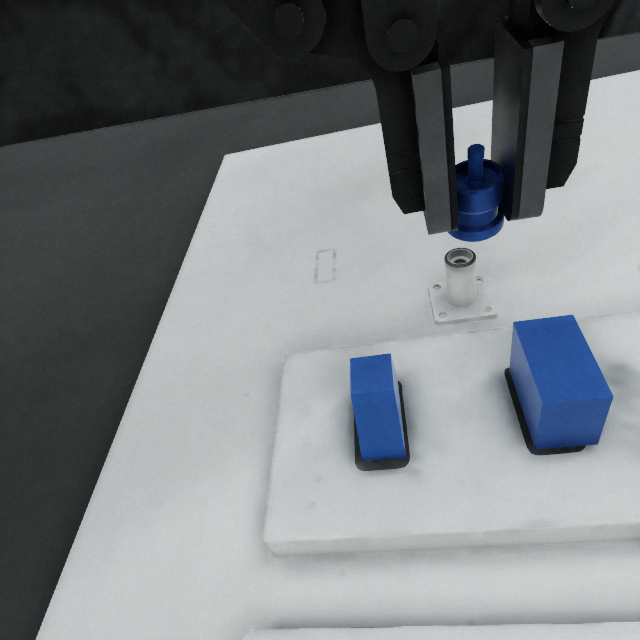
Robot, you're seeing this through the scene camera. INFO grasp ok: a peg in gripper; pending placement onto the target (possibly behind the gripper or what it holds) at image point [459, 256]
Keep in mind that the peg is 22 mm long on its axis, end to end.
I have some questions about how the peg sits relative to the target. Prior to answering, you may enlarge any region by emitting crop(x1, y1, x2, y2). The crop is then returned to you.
crop(350, 130, 560, 340)
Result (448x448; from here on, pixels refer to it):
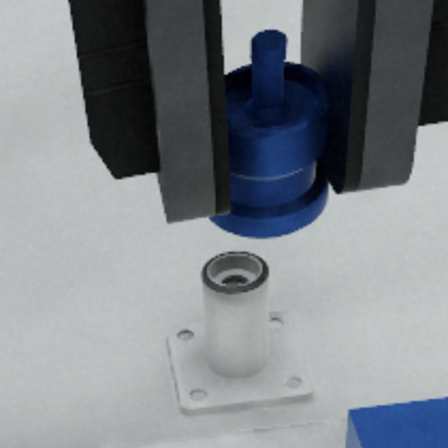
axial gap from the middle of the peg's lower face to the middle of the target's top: 11 mm
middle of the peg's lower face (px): (264, 199)
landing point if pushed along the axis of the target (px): (264, 272)

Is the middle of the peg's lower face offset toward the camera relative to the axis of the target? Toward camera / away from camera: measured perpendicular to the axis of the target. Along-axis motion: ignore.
yes
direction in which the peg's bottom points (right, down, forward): [0.22, 0.61, 0.76]
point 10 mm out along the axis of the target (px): (232, 204)

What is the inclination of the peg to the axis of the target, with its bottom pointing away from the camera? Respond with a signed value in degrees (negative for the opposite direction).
8

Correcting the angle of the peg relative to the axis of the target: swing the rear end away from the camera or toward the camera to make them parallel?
away
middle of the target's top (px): (234, 269)
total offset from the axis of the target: 4 mm
